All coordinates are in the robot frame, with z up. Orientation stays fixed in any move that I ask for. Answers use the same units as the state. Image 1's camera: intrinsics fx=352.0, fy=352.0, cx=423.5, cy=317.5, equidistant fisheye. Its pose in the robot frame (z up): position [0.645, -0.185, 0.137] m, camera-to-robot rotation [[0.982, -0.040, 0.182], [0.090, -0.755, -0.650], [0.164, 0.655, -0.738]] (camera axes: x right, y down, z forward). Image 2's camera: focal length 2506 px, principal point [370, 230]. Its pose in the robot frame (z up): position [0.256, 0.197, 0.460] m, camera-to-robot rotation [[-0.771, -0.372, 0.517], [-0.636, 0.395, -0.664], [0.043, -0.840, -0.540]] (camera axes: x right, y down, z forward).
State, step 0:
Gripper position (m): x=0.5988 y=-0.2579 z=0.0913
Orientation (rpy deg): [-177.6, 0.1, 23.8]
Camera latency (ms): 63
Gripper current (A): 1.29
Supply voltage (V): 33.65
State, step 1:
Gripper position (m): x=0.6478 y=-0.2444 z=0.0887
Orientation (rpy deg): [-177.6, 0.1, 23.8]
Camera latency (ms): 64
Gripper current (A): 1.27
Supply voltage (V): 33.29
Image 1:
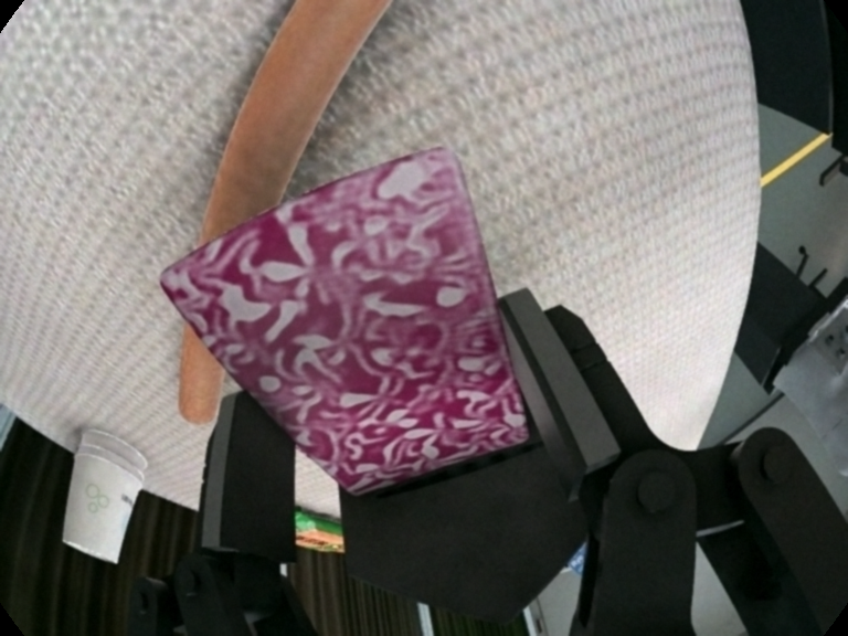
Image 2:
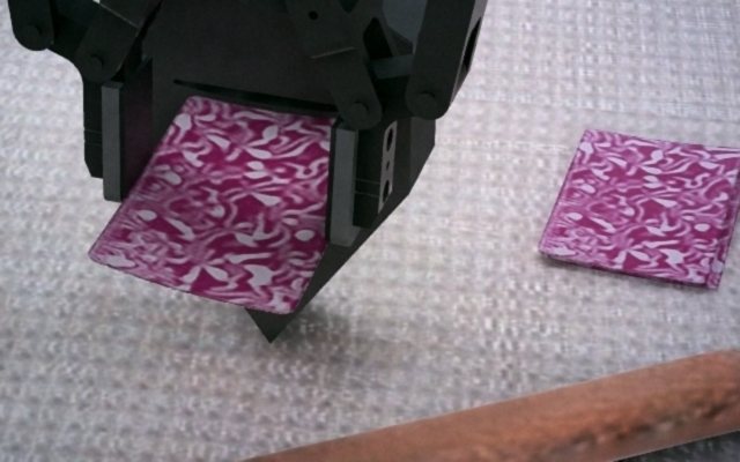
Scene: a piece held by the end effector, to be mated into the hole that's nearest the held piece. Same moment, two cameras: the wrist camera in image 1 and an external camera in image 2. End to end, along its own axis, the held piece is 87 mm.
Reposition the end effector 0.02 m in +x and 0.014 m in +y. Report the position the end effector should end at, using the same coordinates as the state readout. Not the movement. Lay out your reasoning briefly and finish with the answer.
Now at x=0.6478 y=-0.2444 z=0.0887
Move by x=0.0200 y=0.0140 z=0.0000
x: 0.6478 + 0.0200 = 0.6678
y: -0.2444 + 0.0140 = -0.2304
z: 0.0887 + 0.0000 = 0.0887
Final answer: x=0.6678 y=-0.2304 z=0.0887
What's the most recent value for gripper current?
1.27 A
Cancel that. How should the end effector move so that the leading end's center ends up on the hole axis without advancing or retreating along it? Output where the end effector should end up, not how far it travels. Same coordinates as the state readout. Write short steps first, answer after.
Now at x=0.6478 y=-0.2444 z=0.0887
Move by x=0.0055 y=0.0024 z=0.0007
x: 0.6478 + 0.0055 = 0.6533
y: -0.2444 + 0.0024 = -0.2420
z: 0.0887 + 0.0007 = 0.0894
Final answer: x=0.6533 y=-0.2420 z=0.0894
